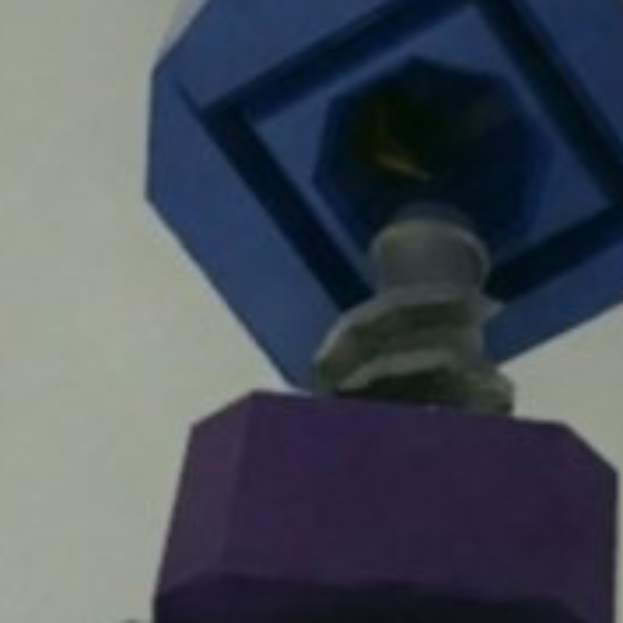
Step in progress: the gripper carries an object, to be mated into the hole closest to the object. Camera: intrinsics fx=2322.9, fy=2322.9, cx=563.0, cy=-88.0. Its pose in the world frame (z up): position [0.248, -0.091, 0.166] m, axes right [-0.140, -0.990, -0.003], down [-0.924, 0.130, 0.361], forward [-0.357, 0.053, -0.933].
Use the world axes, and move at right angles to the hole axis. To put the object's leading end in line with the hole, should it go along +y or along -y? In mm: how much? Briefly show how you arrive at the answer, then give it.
Move right ≈ -0.4 mm, along [-0.26, -0.97, 0.00]
Move farther from the camera ≈ -3.6 mm, along [-0.97, 0.26, 0.00]
y: -0.4 × -0.97 + -3.6 × 0.26 = -0.5 mm
=> -y, 0.5 mm
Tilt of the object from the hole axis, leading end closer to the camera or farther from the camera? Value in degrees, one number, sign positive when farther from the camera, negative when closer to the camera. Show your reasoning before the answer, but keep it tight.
If it were straight, the object would be seen about 29° from end-on
It's seen about 43° from end-on
Its rear end leans 43 - 29 = 14° farther from the camera, so its leading end points closer to the camera
=> -14
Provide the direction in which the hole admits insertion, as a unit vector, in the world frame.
[0.00, 0.00, -1.00]
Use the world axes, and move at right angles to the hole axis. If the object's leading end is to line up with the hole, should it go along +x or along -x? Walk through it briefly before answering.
Move right ≈ -0.4 mm, along [-0.26, -0.97, 0.00]
Move farther from the camera ≈ -3.6 mm, along [-0.97, 0.26, 0.00]
x: -0.4 × -0.26 + -3.6 × -0.97 = 3.6 mm
=> +x
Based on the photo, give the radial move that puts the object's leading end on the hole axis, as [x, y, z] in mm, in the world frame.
[3.6, -0.5, 0.0]
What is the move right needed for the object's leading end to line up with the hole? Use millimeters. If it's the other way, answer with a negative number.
-0.4
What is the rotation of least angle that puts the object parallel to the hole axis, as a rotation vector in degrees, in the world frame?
[4, 13, 0]
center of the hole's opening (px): (432, 165)
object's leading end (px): (432, 231)
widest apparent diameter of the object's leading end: 106 px
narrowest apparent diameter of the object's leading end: 78 px
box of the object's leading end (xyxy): [379, 191, 484, 270]
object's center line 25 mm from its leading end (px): (391, 573)
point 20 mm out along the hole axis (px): (410, 347)
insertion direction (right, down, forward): [0.00, -0.36, 0.93]
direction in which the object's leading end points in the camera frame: [0.04, -0.57, 0.82]
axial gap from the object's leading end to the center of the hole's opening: 1.5 mm
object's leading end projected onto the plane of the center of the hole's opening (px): (433, 219)
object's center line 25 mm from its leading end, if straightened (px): (403, 481)
